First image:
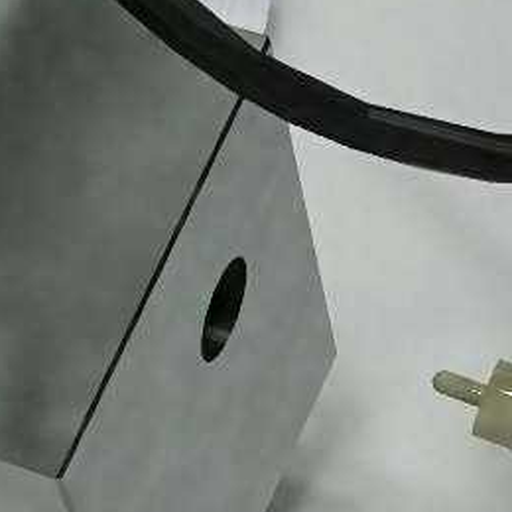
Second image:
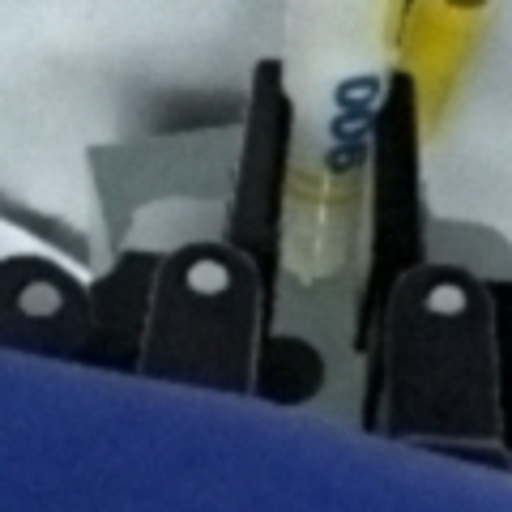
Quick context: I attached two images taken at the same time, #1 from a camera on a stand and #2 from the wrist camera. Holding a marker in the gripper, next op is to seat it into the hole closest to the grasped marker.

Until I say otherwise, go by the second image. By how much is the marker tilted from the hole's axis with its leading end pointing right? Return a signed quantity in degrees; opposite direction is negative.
5

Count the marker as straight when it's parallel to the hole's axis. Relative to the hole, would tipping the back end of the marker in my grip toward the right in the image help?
Yes

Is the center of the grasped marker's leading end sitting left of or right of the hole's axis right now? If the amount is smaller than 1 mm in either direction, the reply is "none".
none

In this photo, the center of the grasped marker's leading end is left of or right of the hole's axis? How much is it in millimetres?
Left, 0.7 mm

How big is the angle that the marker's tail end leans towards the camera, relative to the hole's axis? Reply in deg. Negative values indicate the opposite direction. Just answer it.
-6

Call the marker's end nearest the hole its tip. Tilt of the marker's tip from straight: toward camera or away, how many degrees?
Toward, 6°

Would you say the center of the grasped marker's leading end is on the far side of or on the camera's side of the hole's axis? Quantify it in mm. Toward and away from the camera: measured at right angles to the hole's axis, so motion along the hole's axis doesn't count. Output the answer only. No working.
Far side, 0.5 mm

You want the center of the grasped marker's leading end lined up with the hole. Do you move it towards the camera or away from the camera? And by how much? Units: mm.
Towards, 0.5 mm
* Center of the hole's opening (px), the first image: (224, 309)
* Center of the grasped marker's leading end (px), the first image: (433, 378)
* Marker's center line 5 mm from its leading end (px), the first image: (466, 390)
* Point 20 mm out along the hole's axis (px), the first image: (354, 352)
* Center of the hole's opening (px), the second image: (285, 369)
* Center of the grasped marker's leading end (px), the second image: (307, 281)
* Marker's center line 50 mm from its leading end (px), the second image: (340, 44)
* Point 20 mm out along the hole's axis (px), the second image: (300, 319)
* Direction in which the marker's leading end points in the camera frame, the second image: [-0.08, 0.81, 0.59]
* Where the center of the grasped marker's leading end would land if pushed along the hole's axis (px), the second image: (282, 366)
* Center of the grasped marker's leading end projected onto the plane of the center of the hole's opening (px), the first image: (225, 310)
